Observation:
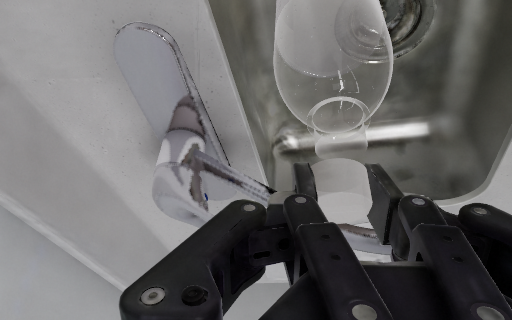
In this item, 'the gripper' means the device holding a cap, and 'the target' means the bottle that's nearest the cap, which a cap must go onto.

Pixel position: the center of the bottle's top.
[338, 122]
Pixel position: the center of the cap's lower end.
[335, 176]
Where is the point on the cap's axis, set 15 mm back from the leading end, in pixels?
[338, 204]
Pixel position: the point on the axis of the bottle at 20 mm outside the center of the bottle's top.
[341, 151]
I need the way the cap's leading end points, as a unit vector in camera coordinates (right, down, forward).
[0.03, -0.81, 0.58]
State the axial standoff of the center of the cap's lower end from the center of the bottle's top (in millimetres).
34.5 mm
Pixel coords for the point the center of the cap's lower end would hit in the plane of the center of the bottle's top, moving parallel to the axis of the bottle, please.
[330, 124]
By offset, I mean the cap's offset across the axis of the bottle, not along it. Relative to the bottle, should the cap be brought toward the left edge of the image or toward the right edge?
It should be brought toward the right edge.
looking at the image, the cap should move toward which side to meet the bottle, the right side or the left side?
the right side
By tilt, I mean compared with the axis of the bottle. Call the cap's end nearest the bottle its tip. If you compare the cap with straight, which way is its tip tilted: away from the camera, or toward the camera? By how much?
Toward the camera, 4 degrees
